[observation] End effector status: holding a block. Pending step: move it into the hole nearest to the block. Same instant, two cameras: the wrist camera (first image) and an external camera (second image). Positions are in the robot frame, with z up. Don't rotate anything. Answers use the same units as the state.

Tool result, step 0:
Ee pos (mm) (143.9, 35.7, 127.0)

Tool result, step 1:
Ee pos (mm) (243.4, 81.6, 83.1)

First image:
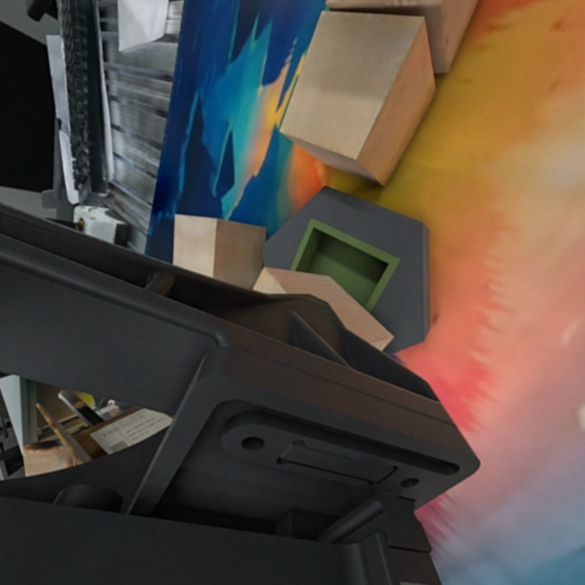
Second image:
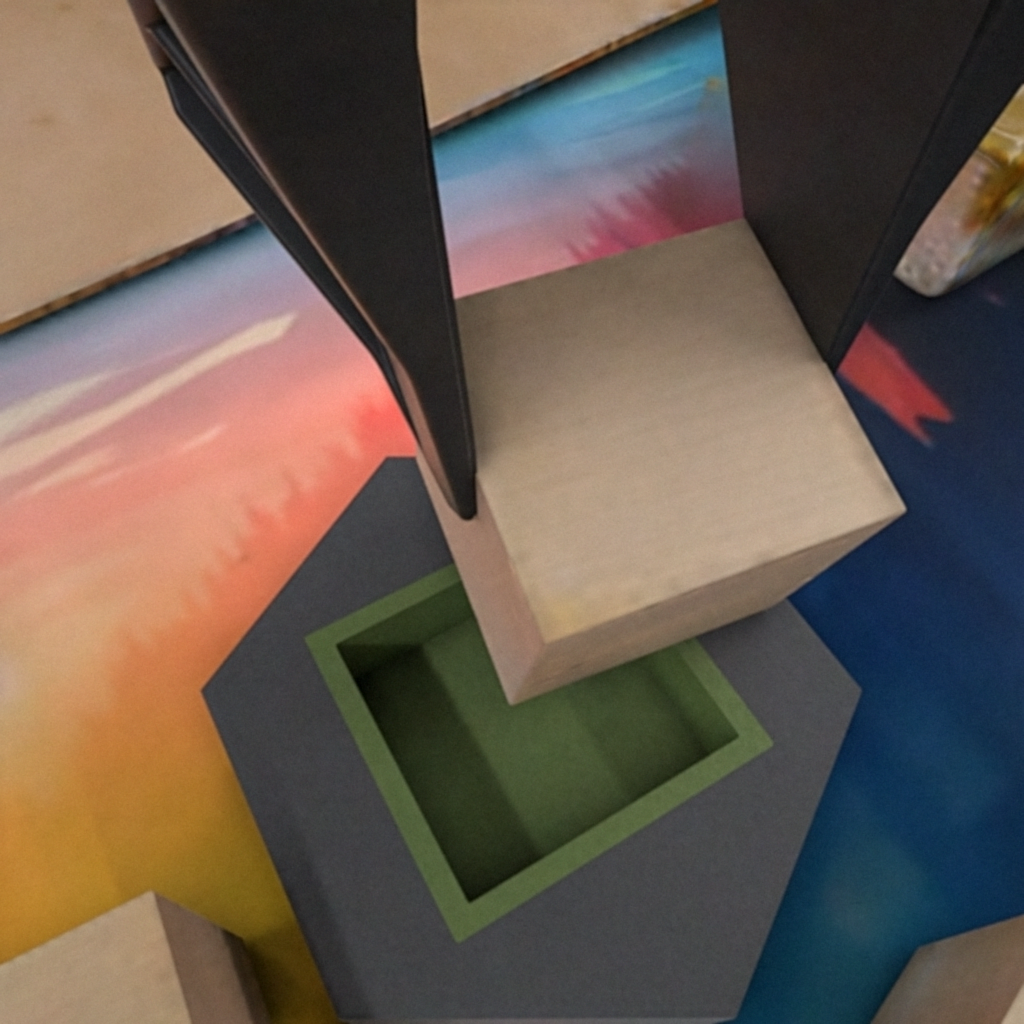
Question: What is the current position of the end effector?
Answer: (243.4, 81.6, 83.1)
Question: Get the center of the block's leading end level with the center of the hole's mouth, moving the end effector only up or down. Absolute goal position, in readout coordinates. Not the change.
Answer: (243.4, 81.6, 75.4)
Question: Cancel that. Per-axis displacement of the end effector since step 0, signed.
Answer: (99.5, 45.9, -43.9)
